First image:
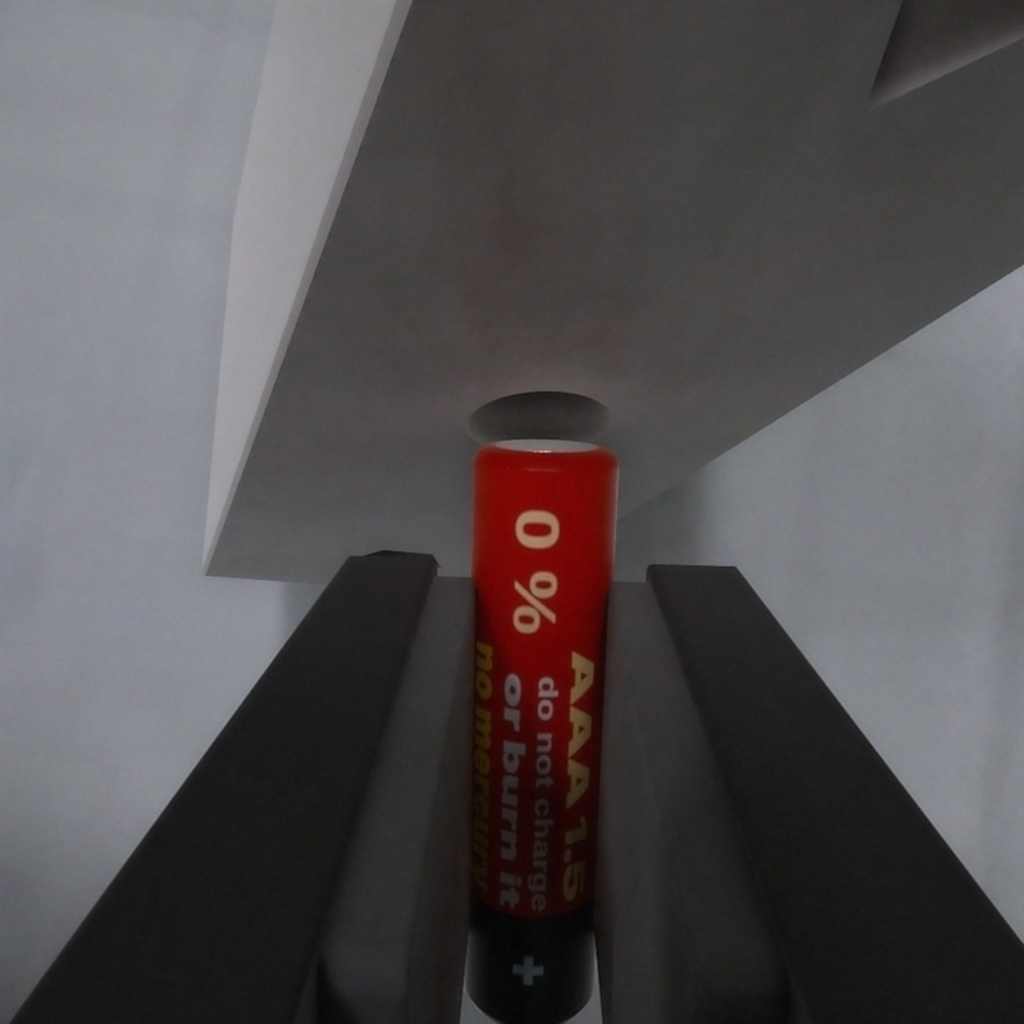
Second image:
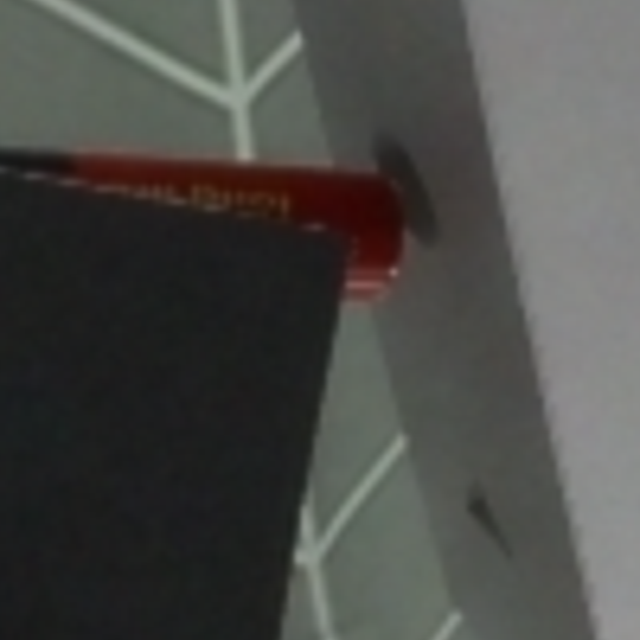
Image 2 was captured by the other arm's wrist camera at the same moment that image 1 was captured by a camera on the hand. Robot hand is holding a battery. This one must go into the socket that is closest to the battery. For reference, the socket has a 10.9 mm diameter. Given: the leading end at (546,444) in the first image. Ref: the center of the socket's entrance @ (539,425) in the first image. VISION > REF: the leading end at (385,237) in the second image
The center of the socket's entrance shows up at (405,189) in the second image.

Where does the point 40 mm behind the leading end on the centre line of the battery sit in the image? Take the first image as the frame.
(530,950)
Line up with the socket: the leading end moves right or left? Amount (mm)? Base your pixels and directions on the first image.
0 mm
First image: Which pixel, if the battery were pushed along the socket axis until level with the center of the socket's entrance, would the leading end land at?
(544,407)
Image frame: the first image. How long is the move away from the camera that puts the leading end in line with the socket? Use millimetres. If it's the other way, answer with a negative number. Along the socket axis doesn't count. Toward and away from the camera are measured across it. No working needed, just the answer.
3
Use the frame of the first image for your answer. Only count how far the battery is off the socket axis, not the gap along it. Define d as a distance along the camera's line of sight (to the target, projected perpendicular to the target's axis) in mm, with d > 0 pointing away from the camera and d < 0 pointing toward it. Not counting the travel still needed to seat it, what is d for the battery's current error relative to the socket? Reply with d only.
-3
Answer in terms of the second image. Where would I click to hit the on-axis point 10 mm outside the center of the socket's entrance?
(294,245)
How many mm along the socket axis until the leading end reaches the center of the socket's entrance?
3 mm
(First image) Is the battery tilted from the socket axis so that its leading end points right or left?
Right
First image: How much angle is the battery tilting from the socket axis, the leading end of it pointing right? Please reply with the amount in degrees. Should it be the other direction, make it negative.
5
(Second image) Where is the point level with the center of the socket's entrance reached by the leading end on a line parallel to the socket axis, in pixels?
(416,221)
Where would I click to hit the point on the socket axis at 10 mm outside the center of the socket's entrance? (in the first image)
(545,553)
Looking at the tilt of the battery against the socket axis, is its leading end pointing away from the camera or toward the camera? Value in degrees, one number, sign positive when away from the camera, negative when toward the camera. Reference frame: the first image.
-30
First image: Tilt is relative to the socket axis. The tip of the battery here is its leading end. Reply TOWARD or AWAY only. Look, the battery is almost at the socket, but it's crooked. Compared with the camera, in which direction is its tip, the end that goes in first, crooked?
TOWARD
